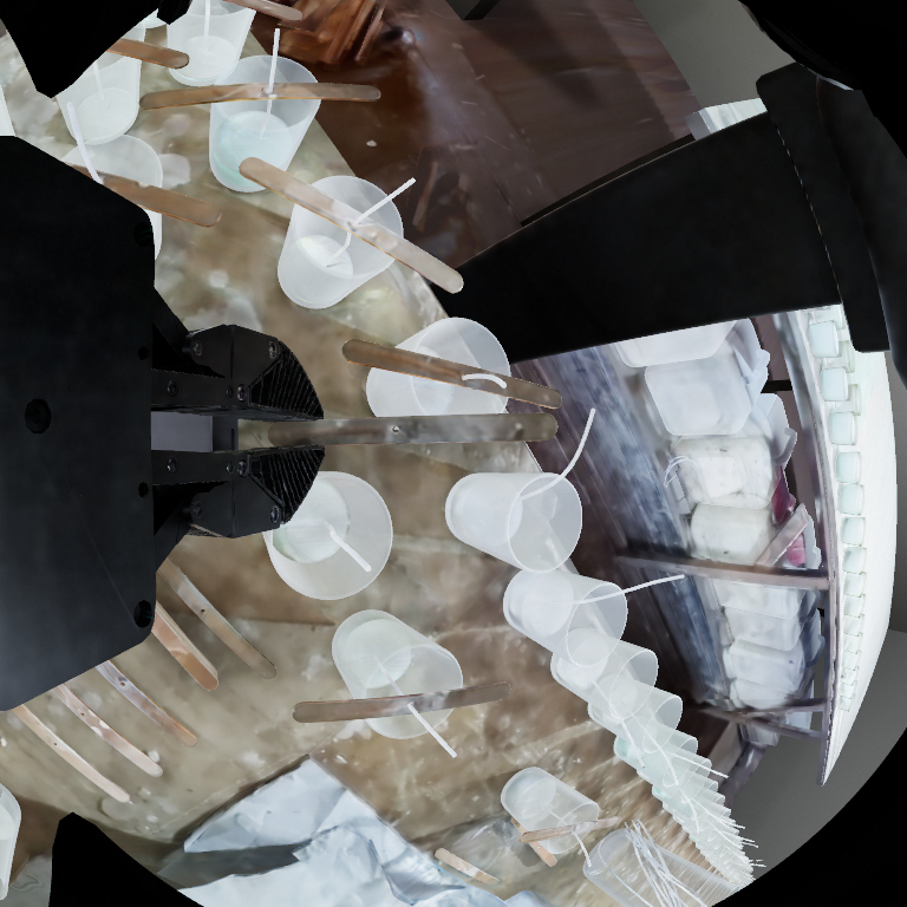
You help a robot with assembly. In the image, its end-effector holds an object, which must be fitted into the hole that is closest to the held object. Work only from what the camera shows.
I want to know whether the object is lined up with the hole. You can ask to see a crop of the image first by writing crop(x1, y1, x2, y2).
crop(200, 340, 340, 480)
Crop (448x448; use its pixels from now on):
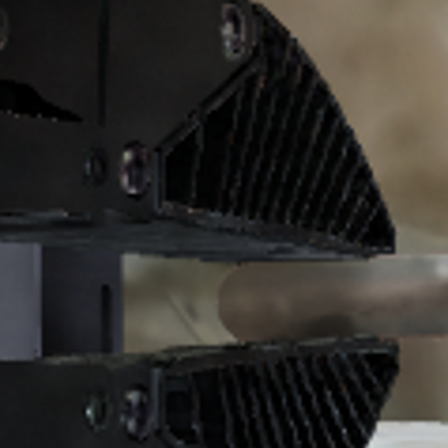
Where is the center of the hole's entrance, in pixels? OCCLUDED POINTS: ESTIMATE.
(106, 330)
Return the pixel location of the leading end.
(218, 303)
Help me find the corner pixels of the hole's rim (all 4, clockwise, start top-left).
(100, 285), (111, 286), (112, 375), (101, 375)
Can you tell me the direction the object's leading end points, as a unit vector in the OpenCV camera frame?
[-0.99, 0.02, 0.10]
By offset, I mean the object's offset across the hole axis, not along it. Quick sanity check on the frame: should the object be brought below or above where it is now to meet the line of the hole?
Below
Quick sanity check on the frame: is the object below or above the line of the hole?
Above
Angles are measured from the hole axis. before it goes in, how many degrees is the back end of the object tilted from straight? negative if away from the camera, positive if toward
+5.6°
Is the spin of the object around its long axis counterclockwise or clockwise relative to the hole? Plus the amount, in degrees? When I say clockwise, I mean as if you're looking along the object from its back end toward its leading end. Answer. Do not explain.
1.2° clockwise
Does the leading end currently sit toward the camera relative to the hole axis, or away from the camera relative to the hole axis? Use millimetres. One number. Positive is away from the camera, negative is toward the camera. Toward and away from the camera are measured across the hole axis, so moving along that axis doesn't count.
+1.6
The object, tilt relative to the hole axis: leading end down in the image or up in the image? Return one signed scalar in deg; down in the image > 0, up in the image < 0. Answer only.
+0.5
